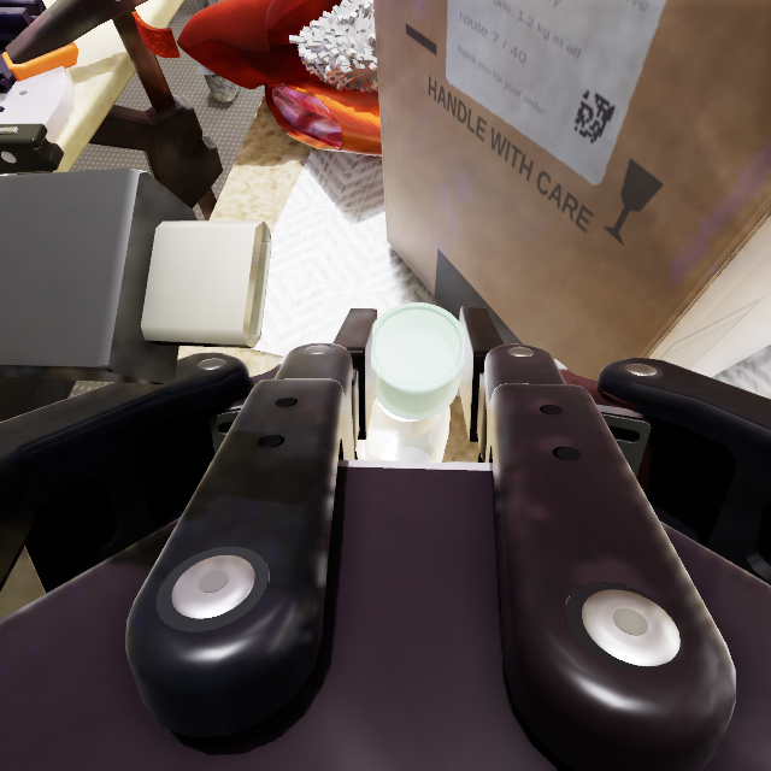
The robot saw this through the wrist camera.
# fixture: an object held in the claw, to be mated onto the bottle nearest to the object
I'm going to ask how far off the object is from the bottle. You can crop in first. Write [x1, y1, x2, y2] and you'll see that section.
[330, 330, 480, 480]
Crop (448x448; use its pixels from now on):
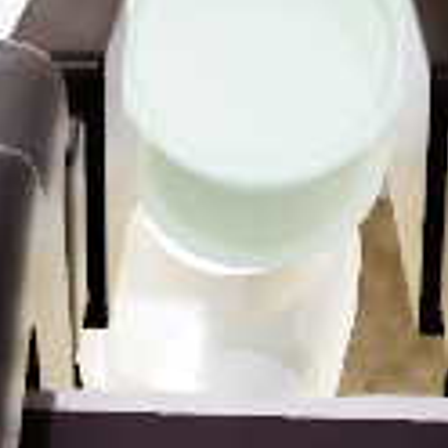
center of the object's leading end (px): (255, 148)
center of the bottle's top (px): (233, 187)
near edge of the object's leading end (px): (251, 271)
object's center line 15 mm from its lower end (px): (259, 75)
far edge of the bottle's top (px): (237, 103)
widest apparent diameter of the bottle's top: 194 px
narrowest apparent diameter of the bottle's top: 171 px
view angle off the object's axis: 24°
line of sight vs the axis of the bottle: 26°
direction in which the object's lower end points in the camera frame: [0.04, 0.40, 0.92]
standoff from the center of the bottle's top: 8.0 mm
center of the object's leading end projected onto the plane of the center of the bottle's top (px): (253, 186)
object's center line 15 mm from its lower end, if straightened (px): (259, 65)
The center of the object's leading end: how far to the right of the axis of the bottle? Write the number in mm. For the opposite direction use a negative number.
2.0
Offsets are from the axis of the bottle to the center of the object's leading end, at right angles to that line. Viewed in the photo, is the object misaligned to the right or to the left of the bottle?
Right
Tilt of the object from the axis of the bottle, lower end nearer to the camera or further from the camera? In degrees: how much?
4° further
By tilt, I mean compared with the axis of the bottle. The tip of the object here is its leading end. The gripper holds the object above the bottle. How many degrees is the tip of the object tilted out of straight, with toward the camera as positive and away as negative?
-4°
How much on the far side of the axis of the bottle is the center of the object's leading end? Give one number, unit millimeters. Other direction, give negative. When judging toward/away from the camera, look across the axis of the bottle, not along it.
0.2
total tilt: 4°
